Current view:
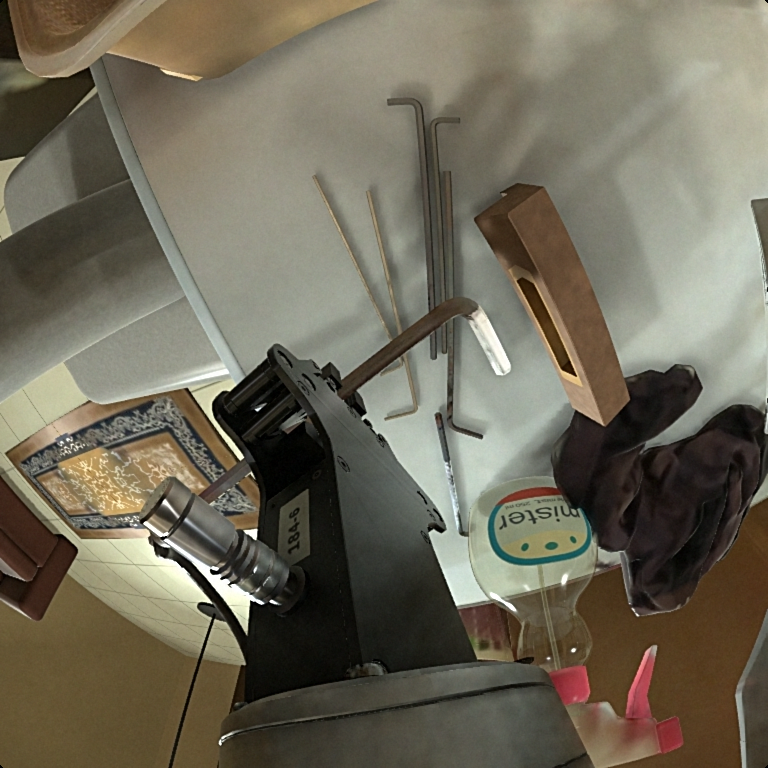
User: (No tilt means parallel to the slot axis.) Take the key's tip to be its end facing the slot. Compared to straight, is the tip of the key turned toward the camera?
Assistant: Yes

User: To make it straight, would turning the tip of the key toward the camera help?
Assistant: No

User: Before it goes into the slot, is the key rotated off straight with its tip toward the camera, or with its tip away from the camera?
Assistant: It's rotated with its tip toward the camera.

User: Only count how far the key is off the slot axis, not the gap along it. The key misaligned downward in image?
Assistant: No

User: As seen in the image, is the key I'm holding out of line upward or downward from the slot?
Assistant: upward

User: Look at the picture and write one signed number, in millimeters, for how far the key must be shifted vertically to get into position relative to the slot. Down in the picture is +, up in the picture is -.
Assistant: +17.6 mm

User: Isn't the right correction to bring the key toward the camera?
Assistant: Yes

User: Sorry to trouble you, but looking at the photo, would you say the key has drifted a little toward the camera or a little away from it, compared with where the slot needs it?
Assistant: away

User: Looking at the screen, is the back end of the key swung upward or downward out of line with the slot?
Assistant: upward
